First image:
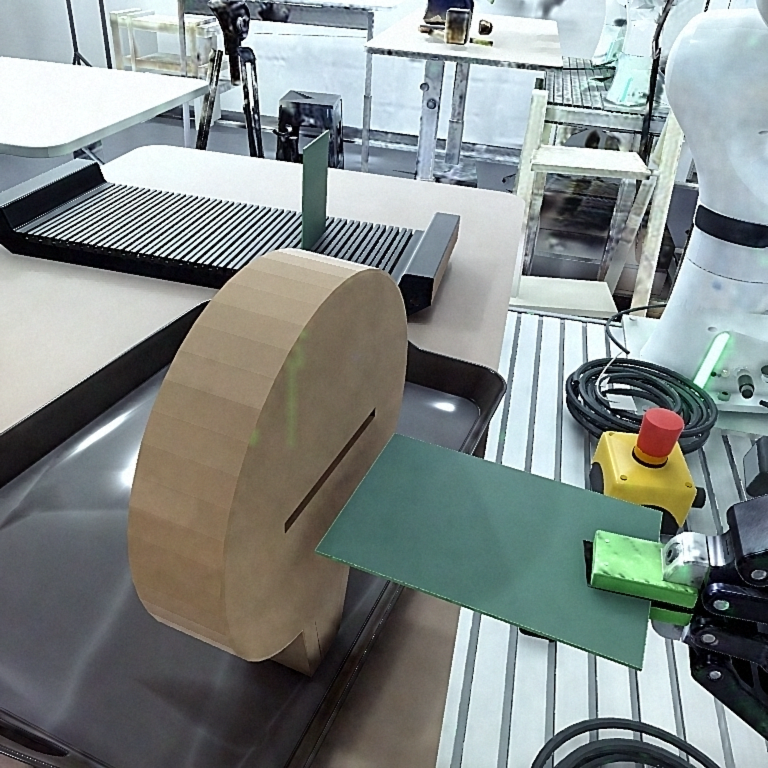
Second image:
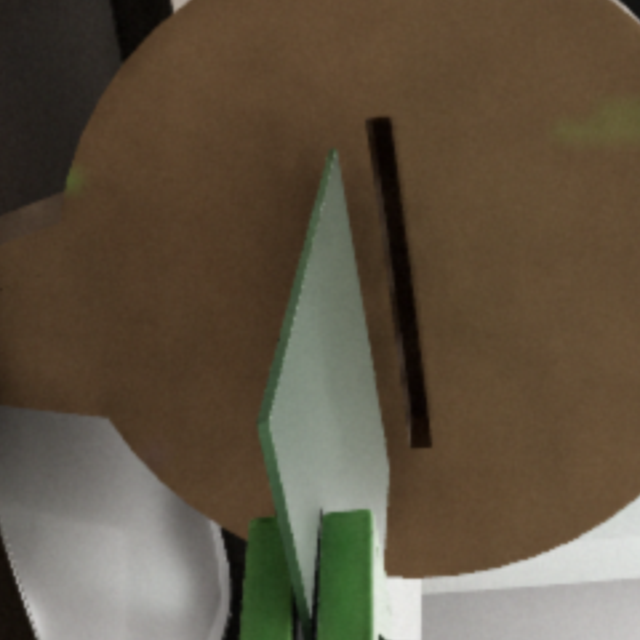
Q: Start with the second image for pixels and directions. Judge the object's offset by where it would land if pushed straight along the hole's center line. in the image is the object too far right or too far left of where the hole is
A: too far left
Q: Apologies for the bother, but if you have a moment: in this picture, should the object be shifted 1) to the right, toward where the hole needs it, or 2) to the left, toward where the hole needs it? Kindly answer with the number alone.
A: 1
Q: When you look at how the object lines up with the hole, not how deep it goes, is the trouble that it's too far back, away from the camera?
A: Yes
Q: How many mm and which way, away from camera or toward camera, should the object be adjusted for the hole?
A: 2.8 mm toward the camera.
